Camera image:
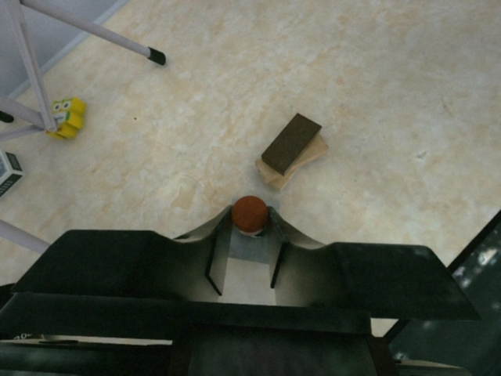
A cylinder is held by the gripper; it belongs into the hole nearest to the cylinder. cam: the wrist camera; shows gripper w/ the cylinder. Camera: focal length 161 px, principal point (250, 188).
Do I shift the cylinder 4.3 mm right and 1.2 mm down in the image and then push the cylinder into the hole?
No. Tilt the cylinder's rear end 9° left and 7° down in the image, pivoting on its leading end. Then make that move, and guide it straight in.
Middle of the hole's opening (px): (256, 221)
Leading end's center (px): (250, 219)
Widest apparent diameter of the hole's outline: 31 px
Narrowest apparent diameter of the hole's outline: 30 px
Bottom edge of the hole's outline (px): (256, 237)
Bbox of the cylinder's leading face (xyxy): [234, 204, 265, 235]
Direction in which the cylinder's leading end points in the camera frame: [0.01, 0.37, 0.93]
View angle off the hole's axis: 9°
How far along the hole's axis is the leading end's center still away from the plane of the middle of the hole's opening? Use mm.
Unclear when looking along the axis: about 2 to 19 mm. A side view would help.
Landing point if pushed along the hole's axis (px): (251, 220)
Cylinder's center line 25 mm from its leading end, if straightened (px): (244, 218)
